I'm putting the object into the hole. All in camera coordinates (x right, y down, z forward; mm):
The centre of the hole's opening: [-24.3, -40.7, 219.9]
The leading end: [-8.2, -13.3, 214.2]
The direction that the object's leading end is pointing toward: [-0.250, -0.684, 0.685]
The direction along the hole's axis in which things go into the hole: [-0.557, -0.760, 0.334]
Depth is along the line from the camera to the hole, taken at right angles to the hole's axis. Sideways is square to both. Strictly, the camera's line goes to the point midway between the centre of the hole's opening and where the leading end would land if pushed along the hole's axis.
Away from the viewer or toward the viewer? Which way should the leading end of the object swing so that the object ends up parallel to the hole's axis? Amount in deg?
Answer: toward, 25 degrees
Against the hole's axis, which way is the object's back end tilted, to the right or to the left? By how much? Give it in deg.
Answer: left, 11 degrees
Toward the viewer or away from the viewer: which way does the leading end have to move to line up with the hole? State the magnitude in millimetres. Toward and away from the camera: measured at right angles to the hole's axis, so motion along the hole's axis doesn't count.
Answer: toward, 5.1 mm
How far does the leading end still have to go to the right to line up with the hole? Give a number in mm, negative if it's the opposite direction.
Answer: 3.3
